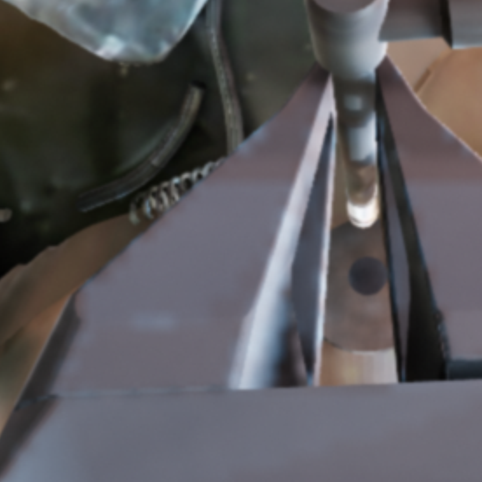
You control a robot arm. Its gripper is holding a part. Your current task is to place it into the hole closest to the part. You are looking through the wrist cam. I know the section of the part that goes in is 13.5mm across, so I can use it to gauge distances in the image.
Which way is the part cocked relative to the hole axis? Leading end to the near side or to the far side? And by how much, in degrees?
29° to the far side
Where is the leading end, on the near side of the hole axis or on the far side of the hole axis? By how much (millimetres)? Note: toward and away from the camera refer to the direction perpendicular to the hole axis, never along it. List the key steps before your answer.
Leading end at (363, 211), hole at (367, 275)
Gap along the axis ≈ 29.0 mm
Pushed straight in, it lands at (365, 260)
Its miss has a component of 15.3 px to the far side
Scale that way ≈ 2.13 px/mm
Offset = 15.3 / 2.13 = 7.2 mm
=> 7.2 mm to the far side
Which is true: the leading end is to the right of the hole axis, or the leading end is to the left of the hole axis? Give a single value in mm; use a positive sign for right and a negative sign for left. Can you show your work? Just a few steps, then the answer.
Leading end at (363, 211), hole at (367, 275)
Gap along the axis ≈ 29.0 mm
Pushed straight in, it lands at (365, 260)
Its miss has a component of 1.6 px left
Scale that way ≈ 2.19 px/mm
Offset = 1.6 / 2.19 = 0.7 mm
=> -0.7
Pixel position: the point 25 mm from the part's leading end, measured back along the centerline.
(361, 194)
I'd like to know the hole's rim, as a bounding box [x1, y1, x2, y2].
[348, 256, 387, 295]
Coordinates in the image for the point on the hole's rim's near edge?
(368, 295)
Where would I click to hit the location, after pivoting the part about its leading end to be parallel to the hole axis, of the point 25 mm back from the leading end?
(360, 165)
